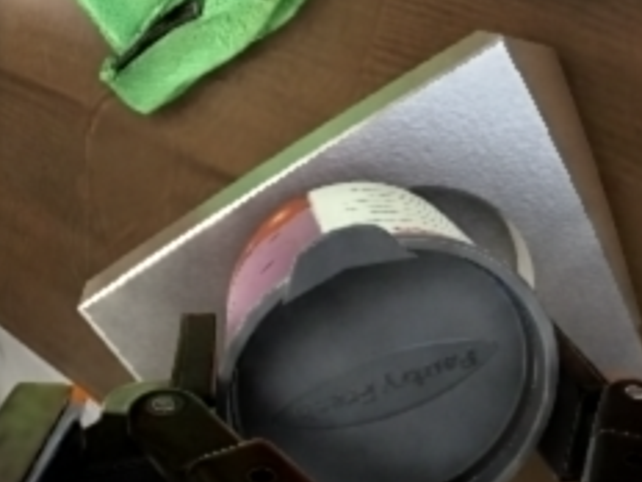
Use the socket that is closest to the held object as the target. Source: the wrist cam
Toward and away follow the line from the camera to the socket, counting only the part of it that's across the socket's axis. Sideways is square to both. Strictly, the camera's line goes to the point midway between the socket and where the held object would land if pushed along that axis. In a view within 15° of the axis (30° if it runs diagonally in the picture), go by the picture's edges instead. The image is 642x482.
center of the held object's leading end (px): (352, 301)
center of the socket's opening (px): (417, 308)
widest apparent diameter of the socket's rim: 251 px
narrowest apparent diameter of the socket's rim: 219 px
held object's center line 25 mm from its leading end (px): (369, 345)
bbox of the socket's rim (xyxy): [292, 186, 533, 416]
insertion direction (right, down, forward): [-0.08, -0.42, 0.90]
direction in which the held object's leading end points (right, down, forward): [-0.05, -0.41, 0.91]
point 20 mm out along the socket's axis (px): (439, 343)
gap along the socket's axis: 3 mm
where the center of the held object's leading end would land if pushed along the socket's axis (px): (350, 296)
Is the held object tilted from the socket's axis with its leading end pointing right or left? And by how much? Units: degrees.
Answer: 1° right
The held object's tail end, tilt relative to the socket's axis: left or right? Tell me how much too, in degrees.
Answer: 1° left
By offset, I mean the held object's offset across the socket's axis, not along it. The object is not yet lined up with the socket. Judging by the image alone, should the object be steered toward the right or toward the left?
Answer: Toward the right
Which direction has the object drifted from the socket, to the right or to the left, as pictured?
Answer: It has drifted to the left.
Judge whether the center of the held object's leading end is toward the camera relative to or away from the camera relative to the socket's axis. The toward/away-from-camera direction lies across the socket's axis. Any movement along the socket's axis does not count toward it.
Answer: toward
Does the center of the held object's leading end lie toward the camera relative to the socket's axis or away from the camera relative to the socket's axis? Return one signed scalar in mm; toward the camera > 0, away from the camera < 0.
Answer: +12
